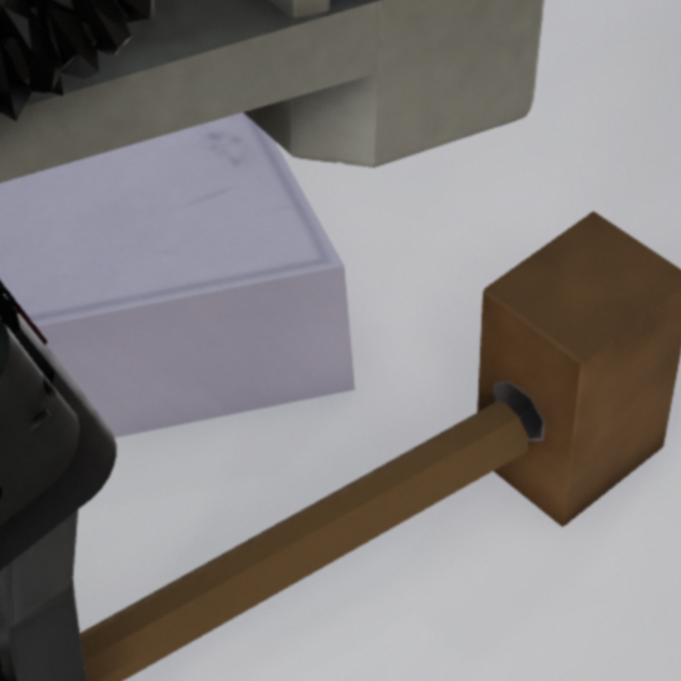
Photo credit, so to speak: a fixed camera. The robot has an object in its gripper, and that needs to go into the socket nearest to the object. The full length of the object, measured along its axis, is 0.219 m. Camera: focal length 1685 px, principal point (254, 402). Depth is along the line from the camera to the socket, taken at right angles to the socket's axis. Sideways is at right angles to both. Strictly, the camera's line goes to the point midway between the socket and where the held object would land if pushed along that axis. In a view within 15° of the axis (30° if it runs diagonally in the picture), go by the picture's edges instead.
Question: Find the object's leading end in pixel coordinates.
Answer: (511, 426)

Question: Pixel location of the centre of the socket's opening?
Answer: (518, 411)

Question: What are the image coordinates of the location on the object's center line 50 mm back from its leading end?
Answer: (237, 580)

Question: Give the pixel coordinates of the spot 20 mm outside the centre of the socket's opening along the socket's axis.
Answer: (425, 482)

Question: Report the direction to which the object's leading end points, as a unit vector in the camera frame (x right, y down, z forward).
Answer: [0.85, -0.45, 0.26]

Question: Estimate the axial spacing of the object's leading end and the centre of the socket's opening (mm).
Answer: 2.0 mm

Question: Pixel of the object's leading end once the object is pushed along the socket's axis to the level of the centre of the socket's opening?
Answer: (520, 419)

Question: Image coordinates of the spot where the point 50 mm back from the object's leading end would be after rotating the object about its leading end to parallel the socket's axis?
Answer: (267, 611)

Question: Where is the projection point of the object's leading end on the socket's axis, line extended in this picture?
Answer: (509, 418)

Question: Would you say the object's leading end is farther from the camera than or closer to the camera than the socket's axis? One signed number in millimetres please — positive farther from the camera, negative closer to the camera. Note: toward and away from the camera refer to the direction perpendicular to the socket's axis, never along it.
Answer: 1.2

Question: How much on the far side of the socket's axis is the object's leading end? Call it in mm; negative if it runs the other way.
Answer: 1.2

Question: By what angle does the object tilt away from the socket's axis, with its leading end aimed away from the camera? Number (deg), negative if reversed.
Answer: -5.8

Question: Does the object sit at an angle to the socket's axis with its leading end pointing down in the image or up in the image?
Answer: Down

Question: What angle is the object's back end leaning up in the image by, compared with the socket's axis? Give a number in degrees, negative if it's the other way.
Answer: 7.3
